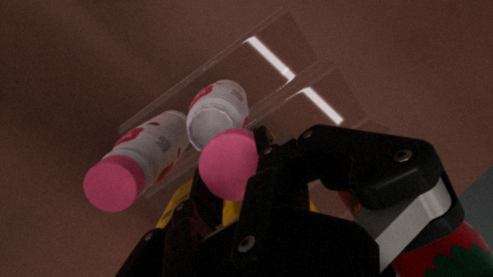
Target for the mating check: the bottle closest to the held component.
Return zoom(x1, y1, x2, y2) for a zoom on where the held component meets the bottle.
zoom(160, 60, 310, 210)
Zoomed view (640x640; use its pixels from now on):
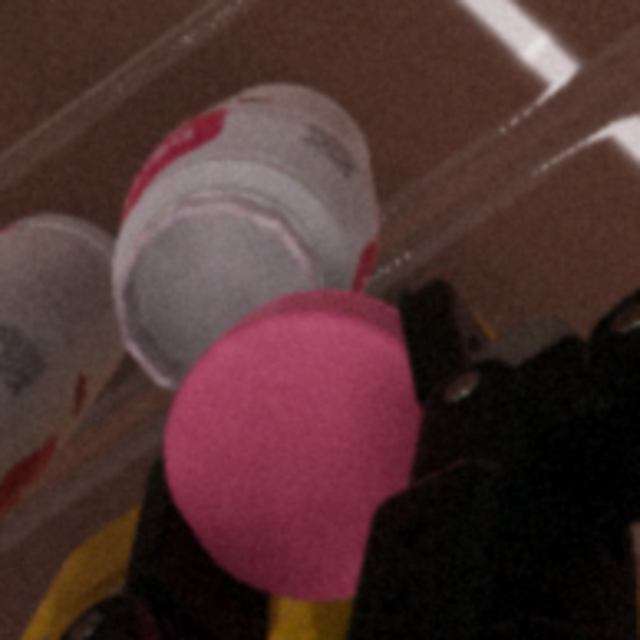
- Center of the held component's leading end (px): (329, 425)
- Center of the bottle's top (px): (217, 304)
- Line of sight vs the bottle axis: 14°
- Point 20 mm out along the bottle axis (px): (203, 332)
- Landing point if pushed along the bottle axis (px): (332, 369)
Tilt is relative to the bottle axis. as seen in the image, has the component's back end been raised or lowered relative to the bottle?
it's been raised.
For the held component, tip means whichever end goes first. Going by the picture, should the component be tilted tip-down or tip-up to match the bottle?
tip-up
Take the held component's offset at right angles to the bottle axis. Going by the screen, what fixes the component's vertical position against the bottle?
Bring it higher
